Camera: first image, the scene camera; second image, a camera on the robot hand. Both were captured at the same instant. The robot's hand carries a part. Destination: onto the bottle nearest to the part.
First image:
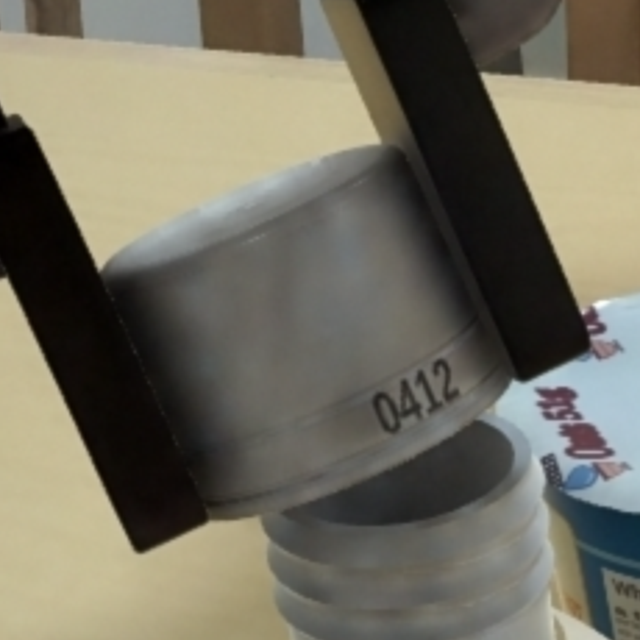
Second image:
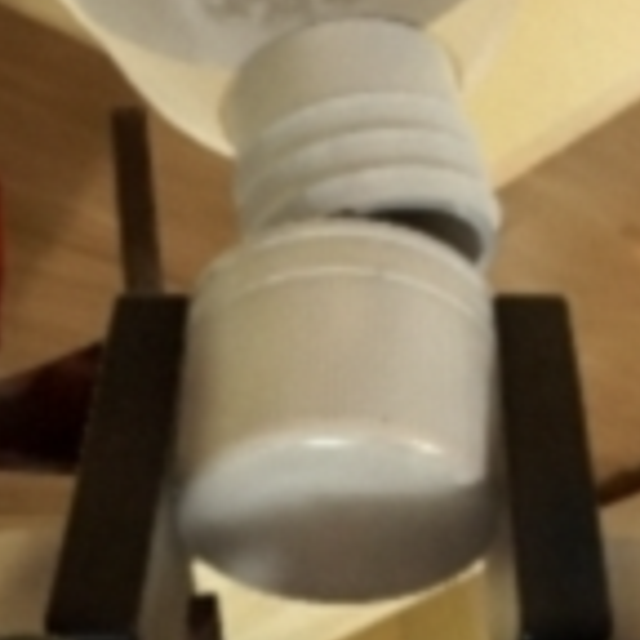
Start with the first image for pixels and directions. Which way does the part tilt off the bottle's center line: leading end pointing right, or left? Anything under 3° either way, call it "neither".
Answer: right
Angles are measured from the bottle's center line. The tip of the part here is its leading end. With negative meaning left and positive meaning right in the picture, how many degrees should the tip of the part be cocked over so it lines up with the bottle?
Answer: -14°
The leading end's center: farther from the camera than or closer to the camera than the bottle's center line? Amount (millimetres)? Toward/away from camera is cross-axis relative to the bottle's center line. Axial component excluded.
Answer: 4 mm closer
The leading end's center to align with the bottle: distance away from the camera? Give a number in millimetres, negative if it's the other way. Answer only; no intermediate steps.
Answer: +4
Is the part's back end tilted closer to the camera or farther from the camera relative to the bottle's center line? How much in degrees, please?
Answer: 13° farther
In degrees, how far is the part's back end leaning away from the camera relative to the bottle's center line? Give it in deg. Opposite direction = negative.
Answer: +13
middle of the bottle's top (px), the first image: (398, 467)
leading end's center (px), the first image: (351, 440)
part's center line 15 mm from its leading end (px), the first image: (285, 291)
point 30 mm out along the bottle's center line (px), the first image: (353, 169)
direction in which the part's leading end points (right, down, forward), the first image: [0.36, 0.90, 0.25]
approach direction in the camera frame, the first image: [0.09, 0.89, 0.45]
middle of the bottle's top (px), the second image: (378, 268)
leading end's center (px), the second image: (344, 334)
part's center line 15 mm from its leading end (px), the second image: (340, 453)
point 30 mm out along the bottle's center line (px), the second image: (441, 549)
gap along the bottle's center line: 5 mm
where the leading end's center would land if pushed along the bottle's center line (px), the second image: (335, 288)
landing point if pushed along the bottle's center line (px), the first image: (359, 492)
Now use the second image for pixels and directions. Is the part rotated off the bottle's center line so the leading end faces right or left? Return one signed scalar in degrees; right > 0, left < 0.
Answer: +10
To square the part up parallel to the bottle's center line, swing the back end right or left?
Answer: right
